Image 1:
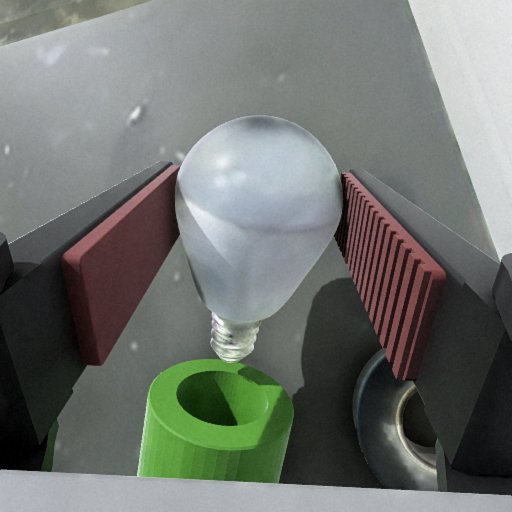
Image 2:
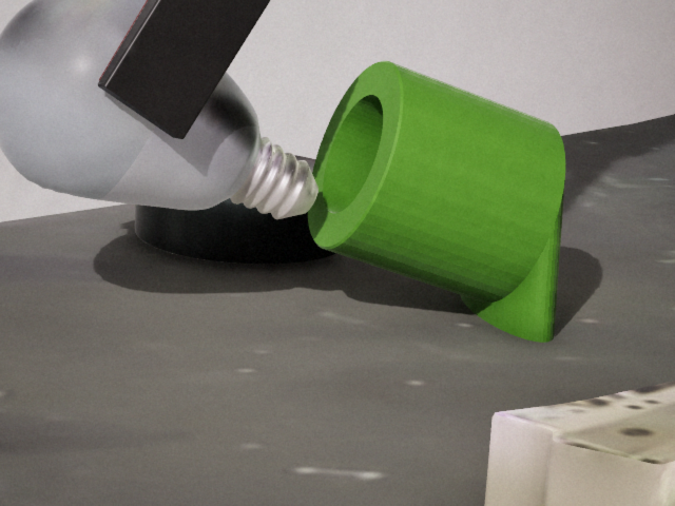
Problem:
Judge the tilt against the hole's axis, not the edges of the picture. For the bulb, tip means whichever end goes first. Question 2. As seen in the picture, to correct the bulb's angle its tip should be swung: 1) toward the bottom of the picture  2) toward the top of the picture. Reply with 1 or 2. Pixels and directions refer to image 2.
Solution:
2

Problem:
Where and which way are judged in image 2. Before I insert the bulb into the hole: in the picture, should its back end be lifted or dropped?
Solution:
Dropped

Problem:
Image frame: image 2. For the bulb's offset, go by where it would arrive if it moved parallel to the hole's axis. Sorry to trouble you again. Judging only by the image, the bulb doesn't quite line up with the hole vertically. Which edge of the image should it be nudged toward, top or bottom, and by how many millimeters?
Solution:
Top, 14.5 mm

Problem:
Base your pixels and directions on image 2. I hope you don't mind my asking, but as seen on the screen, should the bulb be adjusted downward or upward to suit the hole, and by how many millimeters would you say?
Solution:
Upward, 14.5 mm
